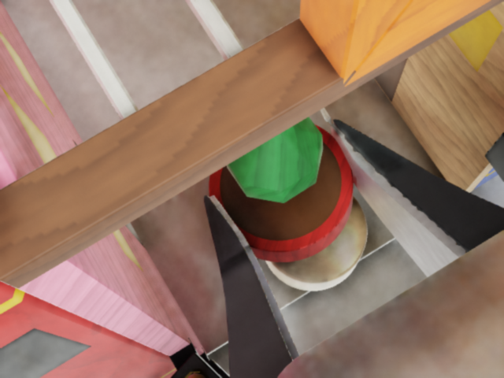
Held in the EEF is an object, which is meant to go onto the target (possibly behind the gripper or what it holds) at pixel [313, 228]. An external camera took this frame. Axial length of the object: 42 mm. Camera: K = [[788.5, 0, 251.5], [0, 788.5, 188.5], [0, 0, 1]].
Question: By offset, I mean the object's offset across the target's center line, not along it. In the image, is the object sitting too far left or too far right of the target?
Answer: Left
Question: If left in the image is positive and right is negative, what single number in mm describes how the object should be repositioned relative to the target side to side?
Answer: -8.4 mm
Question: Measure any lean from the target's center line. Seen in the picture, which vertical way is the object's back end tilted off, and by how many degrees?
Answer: Up, 6°
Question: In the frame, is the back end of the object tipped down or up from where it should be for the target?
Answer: up
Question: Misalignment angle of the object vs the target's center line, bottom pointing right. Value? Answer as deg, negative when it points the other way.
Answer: 4
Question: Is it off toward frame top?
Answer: Yes
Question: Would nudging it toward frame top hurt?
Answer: Yes
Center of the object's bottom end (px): [283, 195]
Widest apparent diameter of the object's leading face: 139 px
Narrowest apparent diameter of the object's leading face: 129 px
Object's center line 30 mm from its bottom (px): [273, 151]
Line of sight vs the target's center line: 13 deg
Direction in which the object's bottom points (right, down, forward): [0.11, 0.36, 0.93]
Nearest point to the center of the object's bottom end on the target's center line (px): [314, 224]
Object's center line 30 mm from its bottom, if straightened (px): [283, 163]
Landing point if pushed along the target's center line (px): [283, 200]
